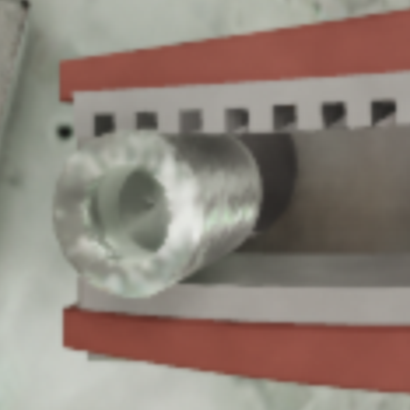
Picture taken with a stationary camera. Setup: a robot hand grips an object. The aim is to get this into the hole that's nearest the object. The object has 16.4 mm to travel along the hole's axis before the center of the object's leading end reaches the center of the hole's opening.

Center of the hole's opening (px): (236, 167)
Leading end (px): (207, 192)
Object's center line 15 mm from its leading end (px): (165, 204)
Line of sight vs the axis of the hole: 20°
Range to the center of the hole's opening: 10.3 cm
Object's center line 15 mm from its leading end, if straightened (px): (146, 188)
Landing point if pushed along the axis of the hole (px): (255, 194)
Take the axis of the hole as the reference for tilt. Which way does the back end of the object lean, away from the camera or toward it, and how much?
Toward the camera, 8 degrees.
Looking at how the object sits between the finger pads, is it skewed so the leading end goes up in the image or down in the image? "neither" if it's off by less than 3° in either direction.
neither
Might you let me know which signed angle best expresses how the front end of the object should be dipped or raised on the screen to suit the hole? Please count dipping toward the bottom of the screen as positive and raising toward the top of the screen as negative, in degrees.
+5°
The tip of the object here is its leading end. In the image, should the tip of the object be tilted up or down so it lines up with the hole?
down
